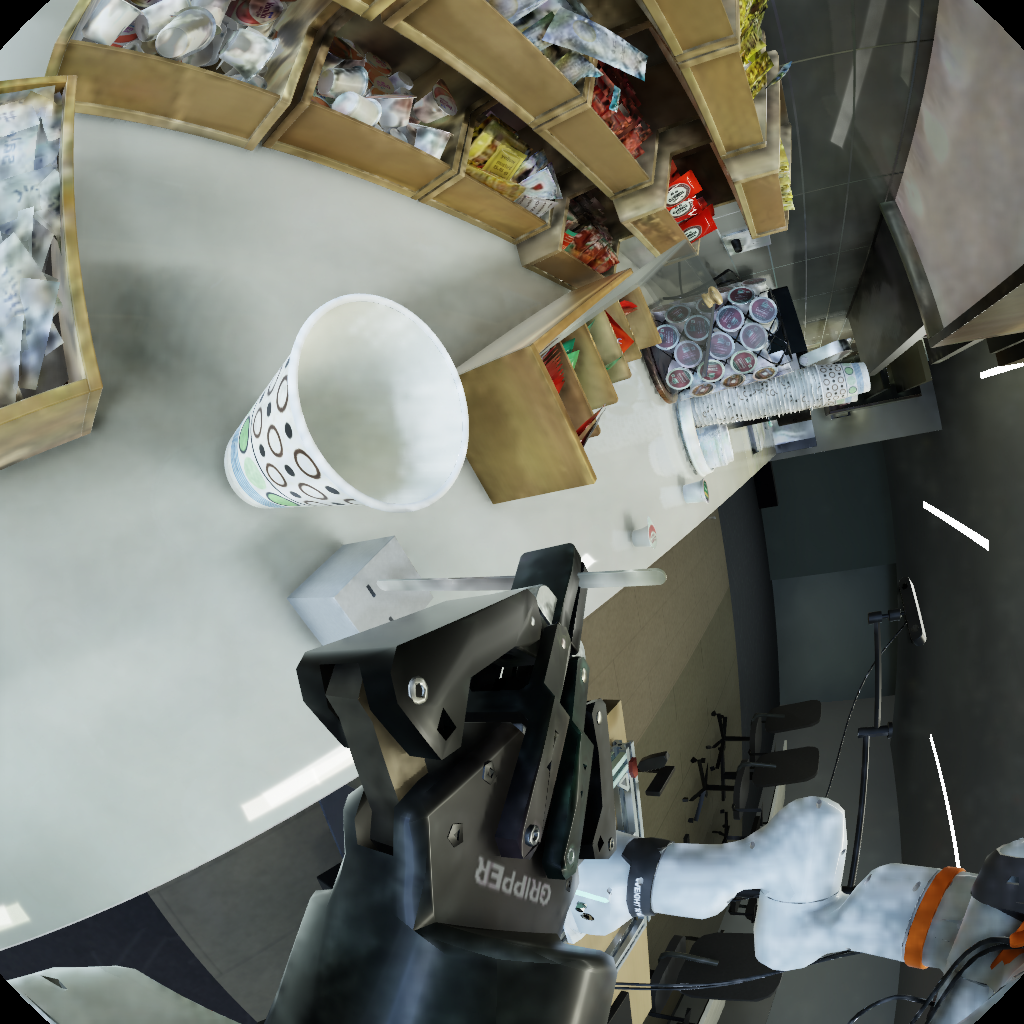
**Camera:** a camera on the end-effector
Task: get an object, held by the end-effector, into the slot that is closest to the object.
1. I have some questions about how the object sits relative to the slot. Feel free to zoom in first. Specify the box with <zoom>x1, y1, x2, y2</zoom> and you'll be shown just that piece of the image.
<zoom>330, 540, 430, 640</zoom>
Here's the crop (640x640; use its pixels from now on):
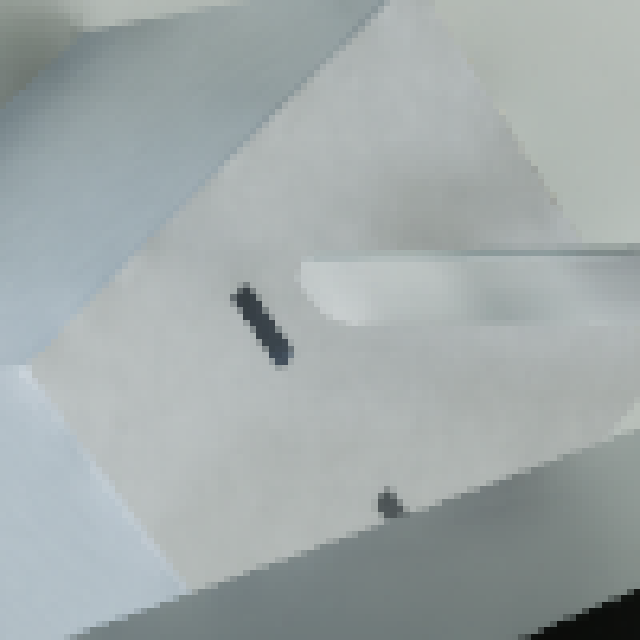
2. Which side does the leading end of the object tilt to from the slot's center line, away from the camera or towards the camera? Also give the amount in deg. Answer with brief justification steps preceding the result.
If it were straight, the object would be seen about 38° from end-on
It's seen about 38° from end-on
Its rear end leans 38 - 38 = 0°
=> 0°
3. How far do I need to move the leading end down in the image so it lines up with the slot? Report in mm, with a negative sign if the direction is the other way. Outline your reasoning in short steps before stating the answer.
Leading end at x=308, y=288, slot at x=263, y=326
Gap along the axis ≈ 5.9 mm
Pushed straight in, it lands at x=263, y=290
Its miss has a component of 35.1 px up in the image
Scale that way ≈ 12.85 px/mm
Offset = 35.1 / 12.85 = 2.7 mm
=> 2.7
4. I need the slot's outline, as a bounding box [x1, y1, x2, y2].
[230, 280, 296, 370]
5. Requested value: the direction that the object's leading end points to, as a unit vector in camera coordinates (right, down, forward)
[-0.81, 0.11, 0.57]
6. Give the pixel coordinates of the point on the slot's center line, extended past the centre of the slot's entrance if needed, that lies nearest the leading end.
x=308, y=323
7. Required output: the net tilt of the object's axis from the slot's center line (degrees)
2°
